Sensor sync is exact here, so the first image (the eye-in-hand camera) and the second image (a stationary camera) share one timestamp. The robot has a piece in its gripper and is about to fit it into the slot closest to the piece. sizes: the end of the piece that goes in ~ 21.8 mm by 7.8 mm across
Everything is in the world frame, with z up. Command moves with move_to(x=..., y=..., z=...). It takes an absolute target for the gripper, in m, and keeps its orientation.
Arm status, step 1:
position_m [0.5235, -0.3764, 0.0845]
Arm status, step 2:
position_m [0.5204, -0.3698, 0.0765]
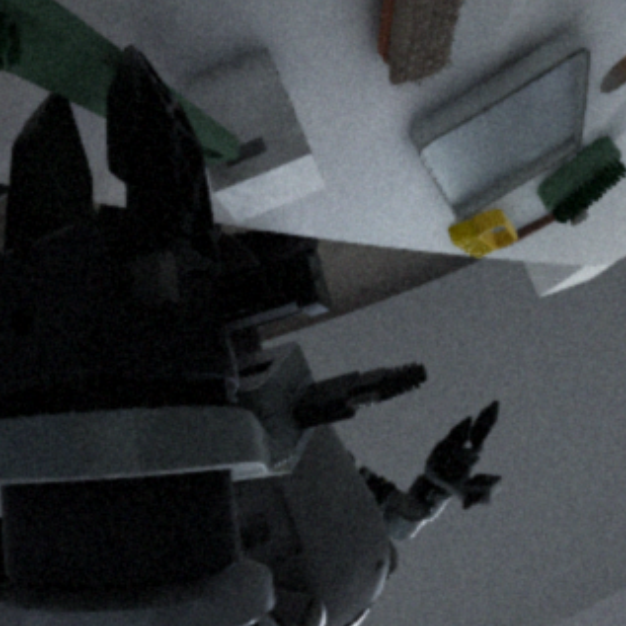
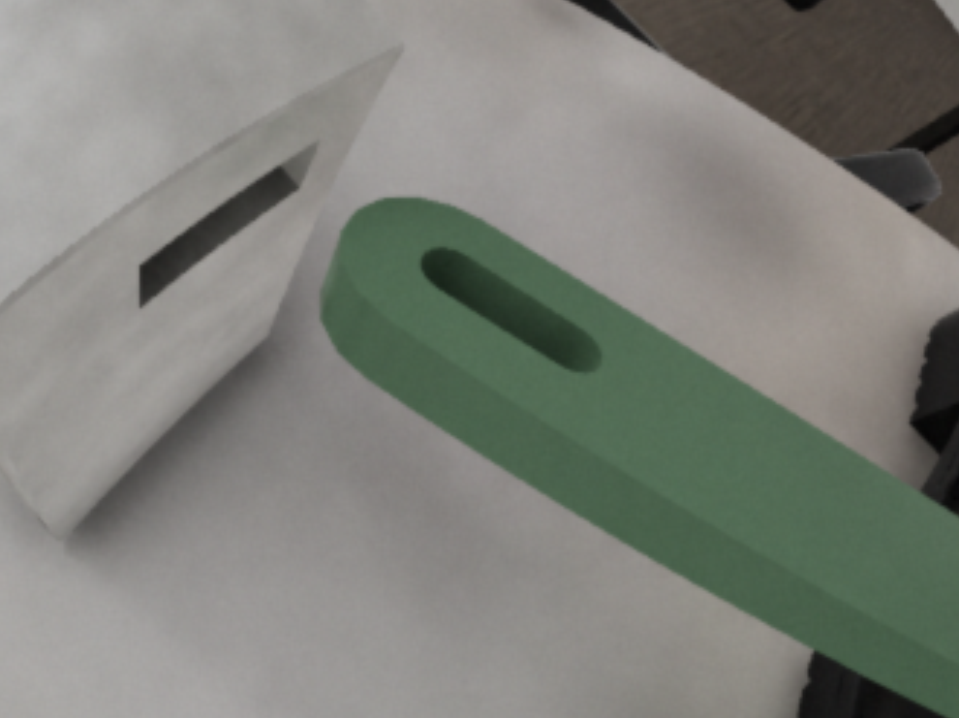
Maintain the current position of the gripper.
move_to(x=0.5204, y=-0.3698, z=0.0765)

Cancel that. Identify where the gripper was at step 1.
[0.5235, -0.3764, 0.0845]
